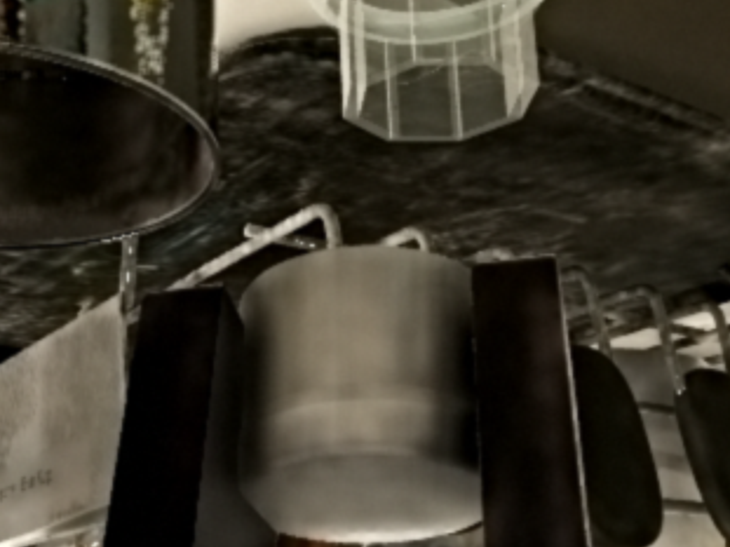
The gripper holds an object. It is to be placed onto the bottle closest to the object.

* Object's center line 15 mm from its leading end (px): (369, 461)
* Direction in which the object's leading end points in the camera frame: [0.00, -0.90, 0.43]
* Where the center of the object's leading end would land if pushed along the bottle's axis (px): (358, 127)
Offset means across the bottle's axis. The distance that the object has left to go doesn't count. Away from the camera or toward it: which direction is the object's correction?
Toward the camera.
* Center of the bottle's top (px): (438, 103)
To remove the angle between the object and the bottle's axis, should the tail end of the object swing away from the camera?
Yes
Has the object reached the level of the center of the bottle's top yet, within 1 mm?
No
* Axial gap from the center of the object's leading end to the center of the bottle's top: 18 mm
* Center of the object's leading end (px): (365, 308)
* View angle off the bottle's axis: 63.8 degrees
